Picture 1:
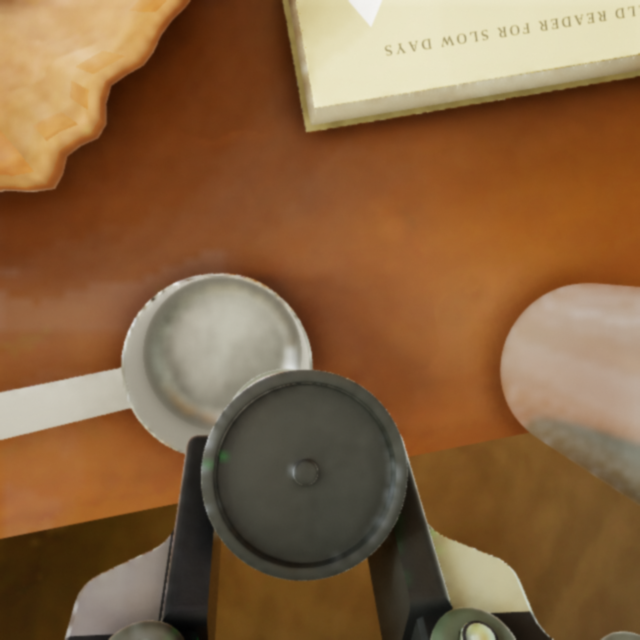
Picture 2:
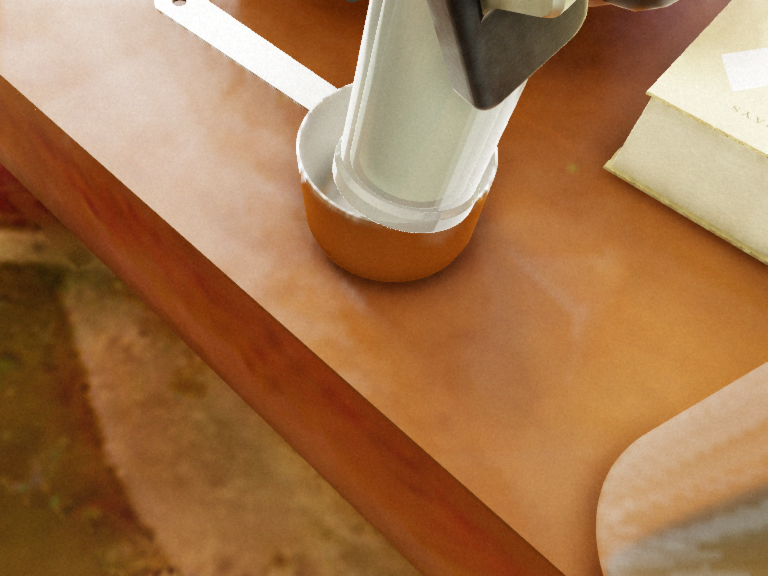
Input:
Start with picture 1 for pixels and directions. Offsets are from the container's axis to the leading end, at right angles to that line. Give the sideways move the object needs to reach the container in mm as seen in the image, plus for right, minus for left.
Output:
-19 mm
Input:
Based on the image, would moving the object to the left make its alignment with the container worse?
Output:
No
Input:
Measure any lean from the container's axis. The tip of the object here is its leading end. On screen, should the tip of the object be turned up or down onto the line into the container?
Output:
up
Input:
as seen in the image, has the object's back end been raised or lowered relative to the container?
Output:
it's been raised.
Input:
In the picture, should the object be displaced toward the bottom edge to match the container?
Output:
No
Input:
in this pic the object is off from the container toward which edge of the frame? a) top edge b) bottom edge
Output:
b
